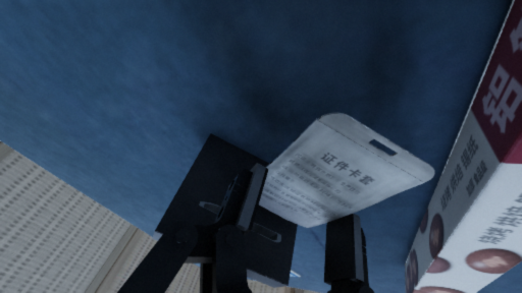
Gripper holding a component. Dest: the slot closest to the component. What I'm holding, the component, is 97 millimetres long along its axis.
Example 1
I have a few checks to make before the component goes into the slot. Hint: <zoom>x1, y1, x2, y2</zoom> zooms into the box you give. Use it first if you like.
<zoom>150, 3, 440, 293</zoom>
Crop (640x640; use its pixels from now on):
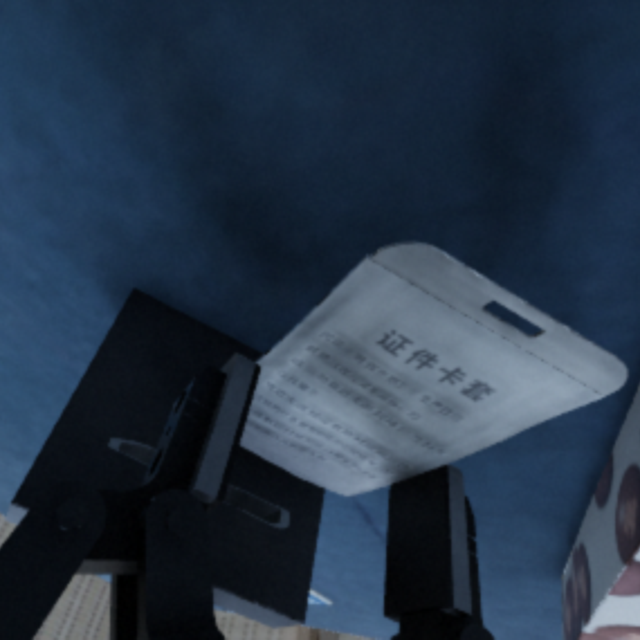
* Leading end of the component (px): (275, 462)
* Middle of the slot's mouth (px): (202, 482)
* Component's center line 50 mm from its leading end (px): (369, 403)
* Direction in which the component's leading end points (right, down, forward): [-0.42, 0.51, 0.76]
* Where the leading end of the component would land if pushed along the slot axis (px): (251, 477)

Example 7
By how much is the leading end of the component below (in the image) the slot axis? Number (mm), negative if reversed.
-4

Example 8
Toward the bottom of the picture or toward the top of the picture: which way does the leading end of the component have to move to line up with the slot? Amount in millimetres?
Down, 4 mm

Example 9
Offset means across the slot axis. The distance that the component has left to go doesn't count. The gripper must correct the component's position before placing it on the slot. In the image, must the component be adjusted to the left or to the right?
To the left

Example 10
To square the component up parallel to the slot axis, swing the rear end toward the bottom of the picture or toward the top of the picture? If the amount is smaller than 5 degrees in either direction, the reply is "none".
none
